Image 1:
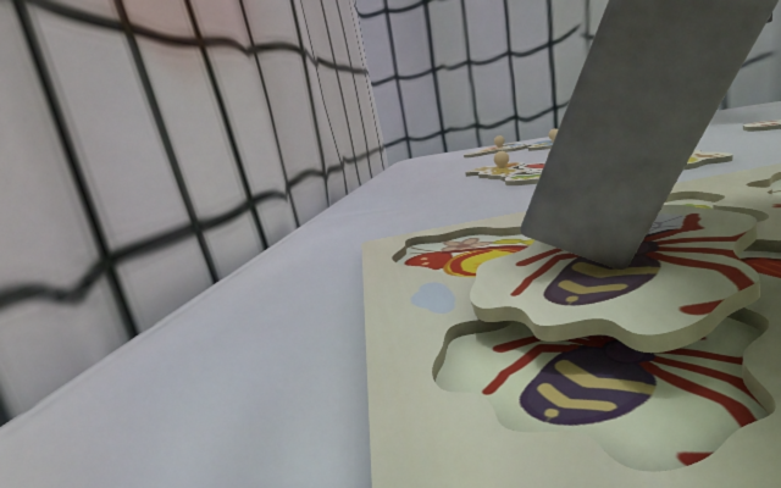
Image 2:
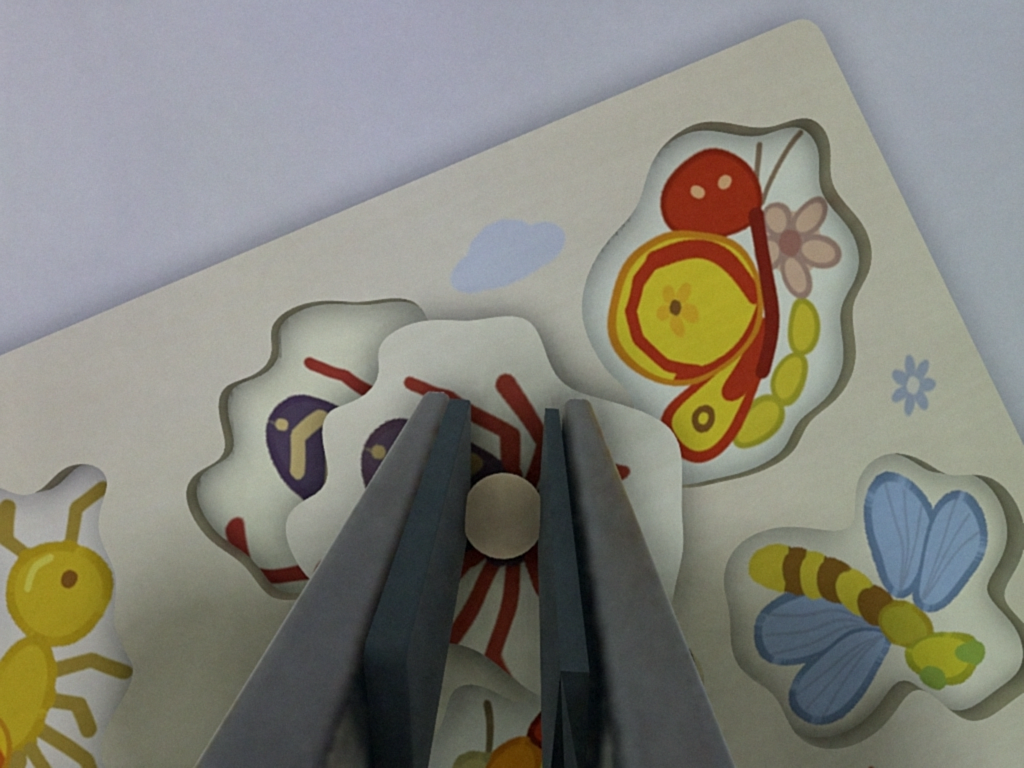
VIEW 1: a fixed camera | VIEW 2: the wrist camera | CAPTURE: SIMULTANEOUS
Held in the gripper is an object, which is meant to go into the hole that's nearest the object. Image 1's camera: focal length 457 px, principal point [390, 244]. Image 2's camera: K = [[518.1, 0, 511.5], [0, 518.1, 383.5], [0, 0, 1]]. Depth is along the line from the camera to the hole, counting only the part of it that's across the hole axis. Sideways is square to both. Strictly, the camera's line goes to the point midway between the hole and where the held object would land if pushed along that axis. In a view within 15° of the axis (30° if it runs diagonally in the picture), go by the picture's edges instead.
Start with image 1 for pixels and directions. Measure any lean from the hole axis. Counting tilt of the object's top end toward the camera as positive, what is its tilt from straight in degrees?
5°
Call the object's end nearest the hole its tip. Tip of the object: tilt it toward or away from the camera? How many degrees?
Toward, 5°
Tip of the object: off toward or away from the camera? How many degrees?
Away, 5°
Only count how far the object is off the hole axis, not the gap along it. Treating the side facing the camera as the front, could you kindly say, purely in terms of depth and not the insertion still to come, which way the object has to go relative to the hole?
Toward the front
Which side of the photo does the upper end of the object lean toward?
The left.
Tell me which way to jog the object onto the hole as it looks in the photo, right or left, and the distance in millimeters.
Left, 3.8 millimeters
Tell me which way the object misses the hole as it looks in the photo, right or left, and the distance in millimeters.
Right, 3.8 millimeters
